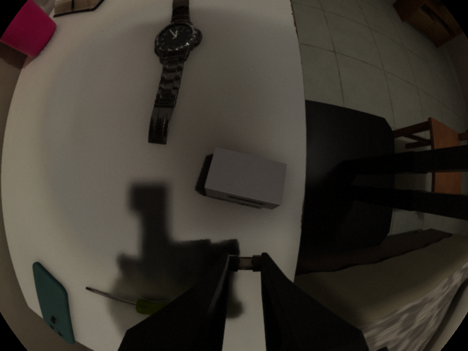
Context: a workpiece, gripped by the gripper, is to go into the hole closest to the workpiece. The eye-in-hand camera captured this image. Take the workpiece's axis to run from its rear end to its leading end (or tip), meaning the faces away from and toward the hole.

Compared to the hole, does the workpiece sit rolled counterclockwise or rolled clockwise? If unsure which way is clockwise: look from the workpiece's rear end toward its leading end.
Counterclockwise

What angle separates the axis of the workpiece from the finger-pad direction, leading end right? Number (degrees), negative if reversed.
+1

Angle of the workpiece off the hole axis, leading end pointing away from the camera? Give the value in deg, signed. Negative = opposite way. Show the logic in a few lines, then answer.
If it were straight, the workpiece would be seen about 94° from end-on
It's seen about 85° from end-on
Its rear end leans 94 - 85 = 9° closer to the camera, so its leading end points farther from the camera
Answer: +9

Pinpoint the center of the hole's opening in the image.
[246, 200]

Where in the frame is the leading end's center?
[245, 255]

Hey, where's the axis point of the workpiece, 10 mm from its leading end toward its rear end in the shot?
[245, 271]

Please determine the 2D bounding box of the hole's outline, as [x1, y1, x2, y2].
[229, 196, 263, 204]

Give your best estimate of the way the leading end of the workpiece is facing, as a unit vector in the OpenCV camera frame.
[0.02, -0.87, 0.49]

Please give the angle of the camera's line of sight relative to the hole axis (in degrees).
78°

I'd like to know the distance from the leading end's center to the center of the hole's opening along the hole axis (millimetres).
33.8 mm

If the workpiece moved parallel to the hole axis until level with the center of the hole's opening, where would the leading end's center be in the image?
[255, 203]

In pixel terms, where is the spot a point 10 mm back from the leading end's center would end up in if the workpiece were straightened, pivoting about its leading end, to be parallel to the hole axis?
[241, 270]
